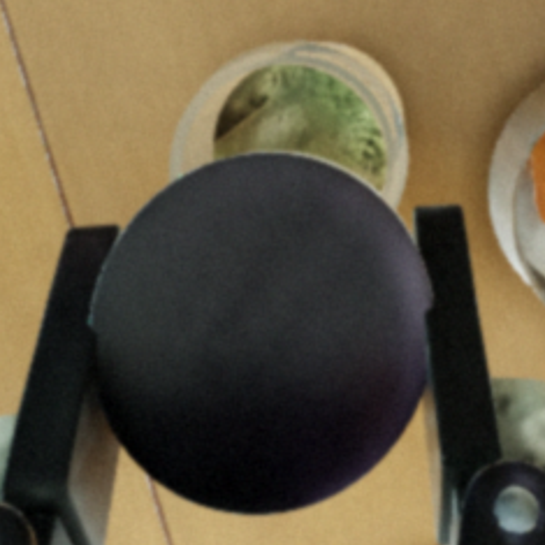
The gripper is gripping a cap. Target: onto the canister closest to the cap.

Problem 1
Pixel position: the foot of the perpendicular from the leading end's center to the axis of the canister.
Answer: (264, 190)
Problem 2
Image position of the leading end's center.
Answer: (271, 311)
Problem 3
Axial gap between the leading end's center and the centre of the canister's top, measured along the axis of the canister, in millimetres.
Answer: Hard to tell from nearly end-on: probably 19 to 36 mm. A side view would settle it.
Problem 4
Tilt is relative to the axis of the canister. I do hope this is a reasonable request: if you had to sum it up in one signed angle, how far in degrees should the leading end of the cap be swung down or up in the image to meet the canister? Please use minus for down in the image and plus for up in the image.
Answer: +6°
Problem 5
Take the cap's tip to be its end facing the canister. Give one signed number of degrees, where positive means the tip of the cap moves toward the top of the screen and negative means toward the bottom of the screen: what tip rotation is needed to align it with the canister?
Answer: 6
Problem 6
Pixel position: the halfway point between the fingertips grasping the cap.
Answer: (274, 248)
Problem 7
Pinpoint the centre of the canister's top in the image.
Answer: (284, 167)
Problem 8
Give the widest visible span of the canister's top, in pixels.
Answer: 236 px
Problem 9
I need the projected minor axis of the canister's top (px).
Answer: 226 px
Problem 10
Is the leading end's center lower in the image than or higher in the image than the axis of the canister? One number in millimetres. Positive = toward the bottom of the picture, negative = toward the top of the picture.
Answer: 17
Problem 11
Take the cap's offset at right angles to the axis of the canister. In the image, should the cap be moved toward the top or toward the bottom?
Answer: Top
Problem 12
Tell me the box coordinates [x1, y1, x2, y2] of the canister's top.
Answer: [171, 53, 397, 282]
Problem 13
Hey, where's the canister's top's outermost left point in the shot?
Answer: (168, 167)
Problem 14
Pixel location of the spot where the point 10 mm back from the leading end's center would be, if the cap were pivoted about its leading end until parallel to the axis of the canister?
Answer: (261, 333)
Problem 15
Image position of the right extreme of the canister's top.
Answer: (400, 166)
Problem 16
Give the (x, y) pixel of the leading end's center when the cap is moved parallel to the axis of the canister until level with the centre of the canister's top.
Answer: (290, 269)
